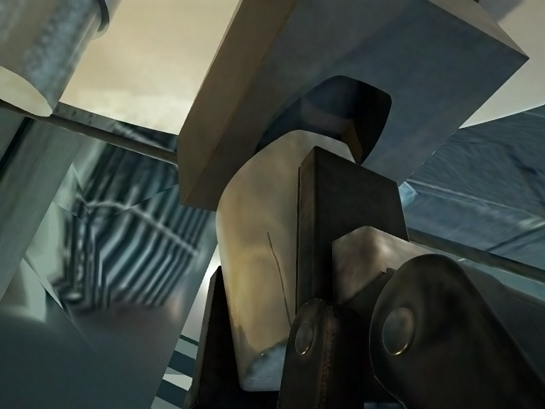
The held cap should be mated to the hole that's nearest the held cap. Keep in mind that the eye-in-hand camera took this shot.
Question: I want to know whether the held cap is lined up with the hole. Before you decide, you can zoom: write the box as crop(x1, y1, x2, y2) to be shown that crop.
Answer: crop(70, 0, 410, 340)
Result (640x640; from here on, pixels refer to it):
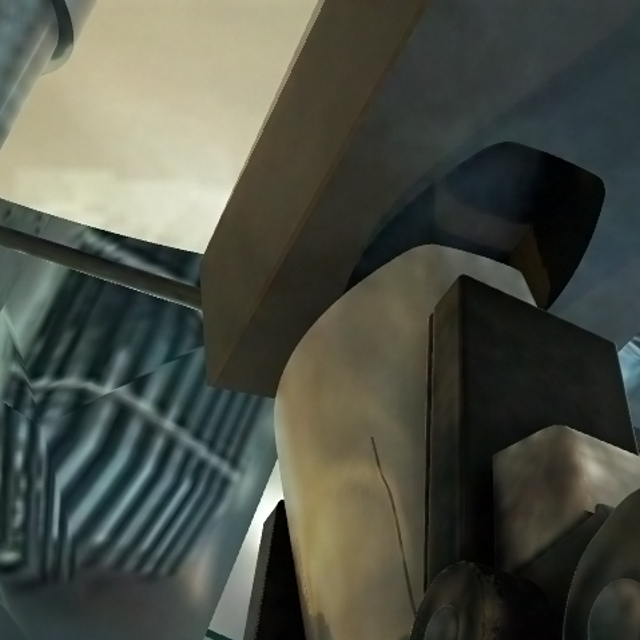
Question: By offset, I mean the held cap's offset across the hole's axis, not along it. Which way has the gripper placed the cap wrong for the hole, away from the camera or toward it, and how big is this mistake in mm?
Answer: Away from the camera, 1.6 mm.
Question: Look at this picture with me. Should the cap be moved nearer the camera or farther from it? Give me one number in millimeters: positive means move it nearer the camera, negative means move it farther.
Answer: +1.6 mm
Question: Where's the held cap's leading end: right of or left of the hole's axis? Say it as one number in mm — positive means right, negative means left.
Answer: -12.9
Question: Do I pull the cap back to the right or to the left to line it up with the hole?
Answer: right
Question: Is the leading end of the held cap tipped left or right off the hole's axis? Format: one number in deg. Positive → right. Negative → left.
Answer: 0
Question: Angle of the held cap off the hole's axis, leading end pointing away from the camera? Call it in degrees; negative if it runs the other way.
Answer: -1
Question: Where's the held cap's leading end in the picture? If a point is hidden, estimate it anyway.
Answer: [391, 366]
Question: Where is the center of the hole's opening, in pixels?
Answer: [460, 284]
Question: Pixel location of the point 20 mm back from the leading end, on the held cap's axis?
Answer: [421, 484]
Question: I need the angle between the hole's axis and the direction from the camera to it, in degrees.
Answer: 47 degrees
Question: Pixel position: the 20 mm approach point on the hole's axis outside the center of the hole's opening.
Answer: [496, 388]
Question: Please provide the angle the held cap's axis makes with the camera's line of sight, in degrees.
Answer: 52 degrees
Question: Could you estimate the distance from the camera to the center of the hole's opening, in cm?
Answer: 12.6 cm
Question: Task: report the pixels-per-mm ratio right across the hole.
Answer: 6.8
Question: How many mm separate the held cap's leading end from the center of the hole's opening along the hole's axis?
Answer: 10.0 mm
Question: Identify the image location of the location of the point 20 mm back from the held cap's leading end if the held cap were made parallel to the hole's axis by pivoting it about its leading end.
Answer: [420, 484]
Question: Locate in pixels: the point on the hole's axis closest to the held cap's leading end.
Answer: [477, 333]
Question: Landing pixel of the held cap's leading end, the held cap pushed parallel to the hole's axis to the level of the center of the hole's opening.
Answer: [379, 316]
